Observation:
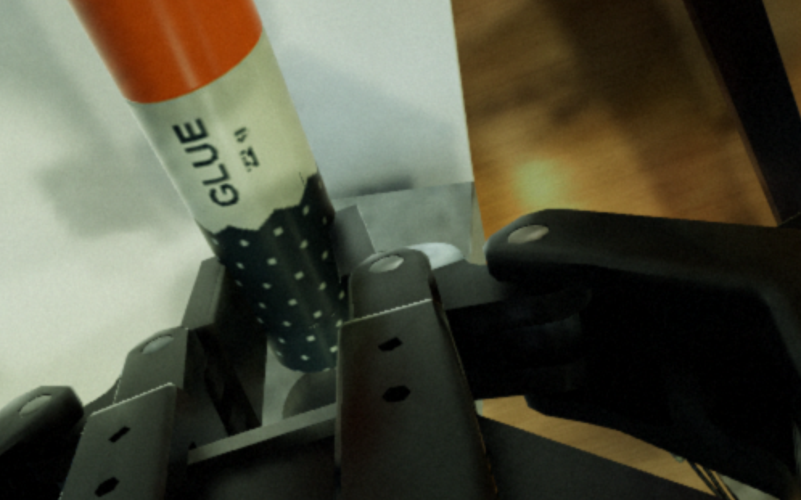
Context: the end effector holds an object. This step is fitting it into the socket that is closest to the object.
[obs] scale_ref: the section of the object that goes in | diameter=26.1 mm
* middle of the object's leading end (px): (320,328)
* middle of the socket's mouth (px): (340,406)
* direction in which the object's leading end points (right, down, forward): [0.36, 0.65, 0.66]
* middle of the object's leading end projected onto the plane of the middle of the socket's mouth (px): (348,386)
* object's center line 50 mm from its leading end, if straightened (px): (241,164)
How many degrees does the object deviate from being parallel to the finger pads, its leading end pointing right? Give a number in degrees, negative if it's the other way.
+1
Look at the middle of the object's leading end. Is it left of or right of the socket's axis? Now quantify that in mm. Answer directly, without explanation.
right, 4.3 mm
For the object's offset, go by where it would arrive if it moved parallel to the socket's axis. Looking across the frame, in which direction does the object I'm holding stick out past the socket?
To the right.
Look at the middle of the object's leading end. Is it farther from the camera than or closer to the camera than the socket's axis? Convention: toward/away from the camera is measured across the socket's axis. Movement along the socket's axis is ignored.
farther
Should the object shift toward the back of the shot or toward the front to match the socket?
Toward the front
